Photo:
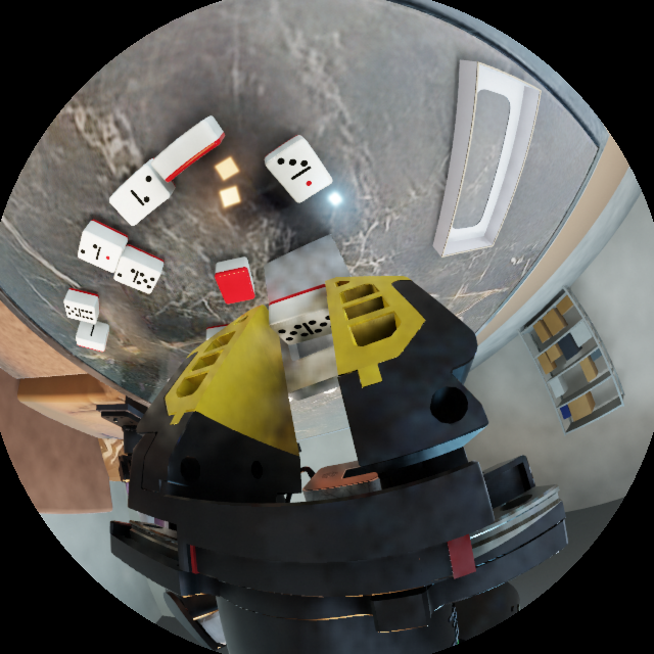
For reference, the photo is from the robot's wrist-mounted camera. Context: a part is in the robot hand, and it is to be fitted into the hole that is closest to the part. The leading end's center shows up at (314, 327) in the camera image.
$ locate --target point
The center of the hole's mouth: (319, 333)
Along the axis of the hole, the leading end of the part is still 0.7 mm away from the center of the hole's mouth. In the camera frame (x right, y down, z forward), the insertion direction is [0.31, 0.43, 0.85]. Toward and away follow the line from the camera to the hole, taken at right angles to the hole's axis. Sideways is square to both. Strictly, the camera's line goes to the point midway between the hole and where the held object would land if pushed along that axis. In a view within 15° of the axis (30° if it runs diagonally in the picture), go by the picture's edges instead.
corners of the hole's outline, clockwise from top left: (285, 331), (345, 306), (357, 336), (291, 361)
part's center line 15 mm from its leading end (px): (303, 311)
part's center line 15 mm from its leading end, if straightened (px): (302, 312)
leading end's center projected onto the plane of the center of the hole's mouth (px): (315, 328)
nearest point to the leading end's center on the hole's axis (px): (318, 333)
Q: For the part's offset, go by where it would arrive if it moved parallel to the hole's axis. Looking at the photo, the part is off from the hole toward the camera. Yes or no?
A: No
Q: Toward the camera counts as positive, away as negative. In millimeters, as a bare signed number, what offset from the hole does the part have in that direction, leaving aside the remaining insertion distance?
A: -3.9
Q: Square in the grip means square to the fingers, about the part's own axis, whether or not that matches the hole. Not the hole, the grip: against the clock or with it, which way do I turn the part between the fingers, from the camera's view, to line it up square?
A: against
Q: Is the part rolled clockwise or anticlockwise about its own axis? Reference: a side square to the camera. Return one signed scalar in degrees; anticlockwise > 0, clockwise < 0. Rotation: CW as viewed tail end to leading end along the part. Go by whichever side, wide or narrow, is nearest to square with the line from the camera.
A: -23.4
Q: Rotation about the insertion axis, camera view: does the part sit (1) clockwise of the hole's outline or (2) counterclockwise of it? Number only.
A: 1
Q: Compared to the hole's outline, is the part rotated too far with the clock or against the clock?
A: with
